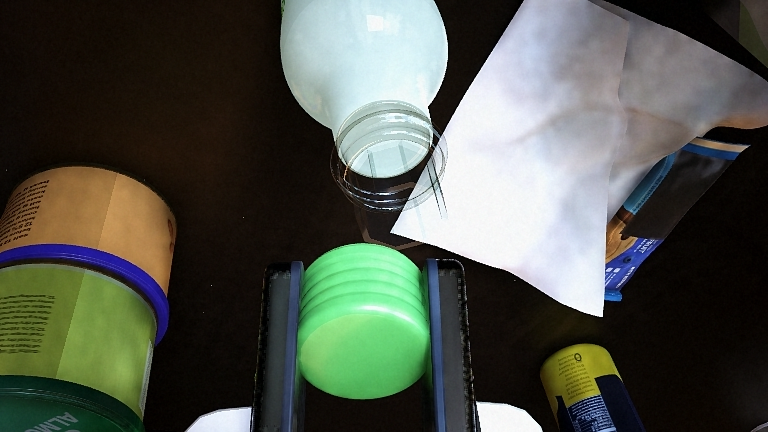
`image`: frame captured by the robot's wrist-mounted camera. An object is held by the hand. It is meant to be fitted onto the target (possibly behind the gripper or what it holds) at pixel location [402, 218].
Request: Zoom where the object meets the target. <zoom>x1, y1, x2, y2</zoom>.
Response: <zoom>250, 40, 530, 320</zoom>
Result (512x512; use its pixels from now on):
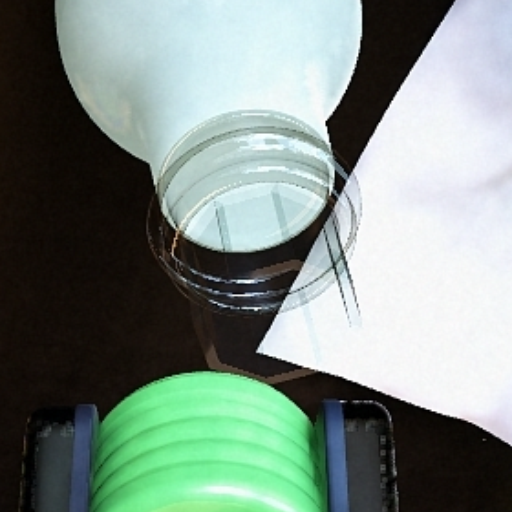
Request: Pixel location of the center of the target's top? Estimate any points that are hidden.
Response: x=279, y=326
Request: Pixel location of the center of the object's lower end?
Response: x=206, y=457
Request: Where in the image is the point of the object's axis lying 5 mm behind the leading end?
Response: x=206, y=490
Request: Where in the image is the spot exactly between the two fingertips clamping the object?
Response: x=207, y=436
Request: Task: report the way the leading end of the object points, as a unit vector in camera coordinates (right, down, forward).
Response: [-0.03, -0.60, 0.80]
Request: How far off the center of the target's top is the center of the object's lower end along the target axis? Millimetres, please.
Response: 14.7 mm
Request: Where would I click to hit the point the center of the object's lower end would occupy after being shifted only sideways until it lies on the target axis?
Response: x=300, y=420
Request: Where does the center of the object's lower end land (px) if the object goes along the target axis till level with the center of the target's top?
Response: x=192, y=361
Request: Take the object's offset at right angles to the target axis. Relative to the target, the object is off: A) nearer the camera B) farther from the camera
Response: B
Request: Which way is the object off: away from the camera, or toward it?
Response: away
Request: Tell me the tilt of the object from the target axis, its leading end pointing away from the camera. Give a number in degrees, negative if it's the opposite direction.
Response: 8.2
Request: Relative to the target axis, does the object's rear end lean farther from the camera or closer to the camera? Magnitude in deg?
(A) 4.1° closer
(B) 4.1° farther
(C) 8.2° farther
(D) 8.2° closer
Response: D
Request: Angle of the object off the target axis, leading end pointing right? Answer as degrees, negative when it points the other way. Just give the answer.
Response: 5.2
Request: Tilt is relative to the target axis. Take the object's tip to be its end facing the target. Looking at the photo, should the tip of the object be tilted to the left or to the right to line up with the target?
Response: To the left.
